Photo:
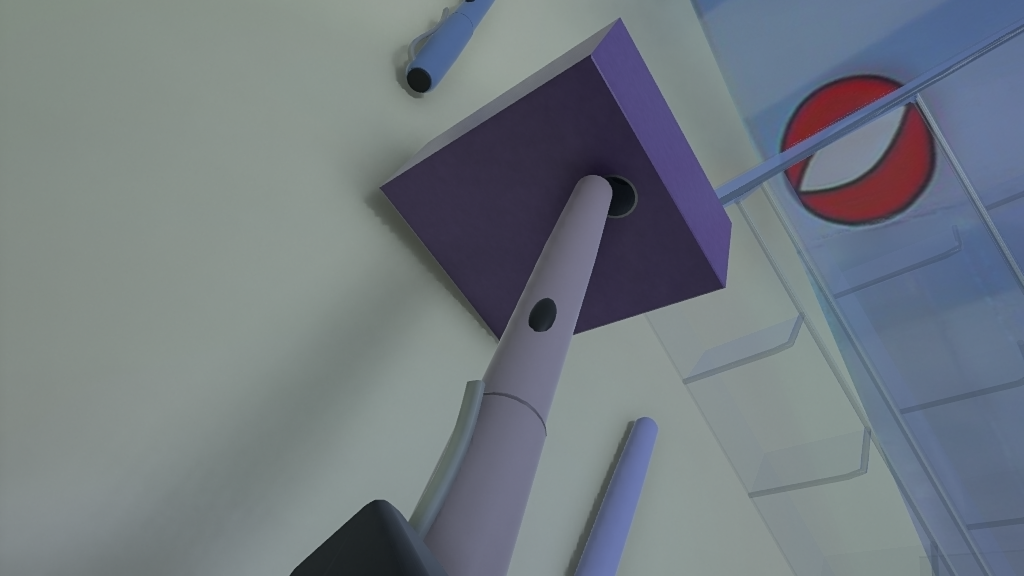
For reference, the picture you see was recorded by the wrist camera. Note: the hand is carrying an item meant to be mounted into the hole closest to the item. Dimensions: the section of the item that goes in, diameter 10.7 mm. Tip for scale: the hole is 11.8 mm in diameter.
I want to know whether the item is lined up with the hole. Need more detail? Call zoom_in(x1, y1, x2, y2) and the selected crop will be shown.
zoom_in(480, 140, 660, 320)
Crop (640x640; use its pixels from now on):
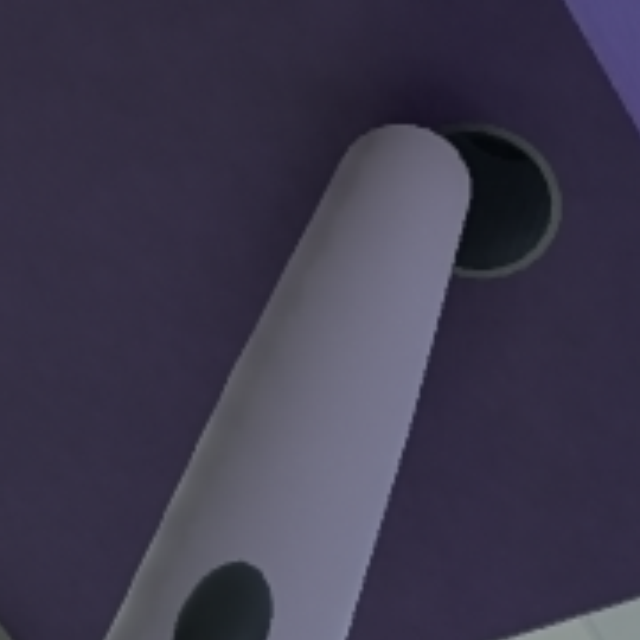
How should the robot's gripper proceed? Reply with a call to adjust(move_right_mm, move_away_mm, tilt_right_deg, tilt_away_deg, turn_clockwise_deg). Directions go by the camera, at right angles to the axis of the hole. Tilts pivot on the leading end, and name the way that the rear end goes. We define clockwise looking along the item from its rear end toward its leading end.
adjust(5.4, 1.5, -2, 4, 0)
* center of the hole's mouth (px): (473, 202)
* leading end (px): (407, 175)
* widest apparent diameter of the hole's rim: 156 px
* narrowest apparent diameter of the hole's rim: 137 px
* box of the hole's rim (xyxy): [397, 131, 551, 270]
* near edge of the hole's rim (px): (503, 138)
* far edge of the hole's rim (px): (445, 263)
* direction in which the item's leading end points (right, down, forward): [0.27, -0.56, 0.79]
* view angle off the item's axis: 26°
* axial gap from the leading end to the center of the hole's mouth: 2.9 mm
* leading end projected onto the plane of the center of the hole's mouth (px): (416, 157)
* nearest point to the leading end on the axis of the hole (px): (465, 220)
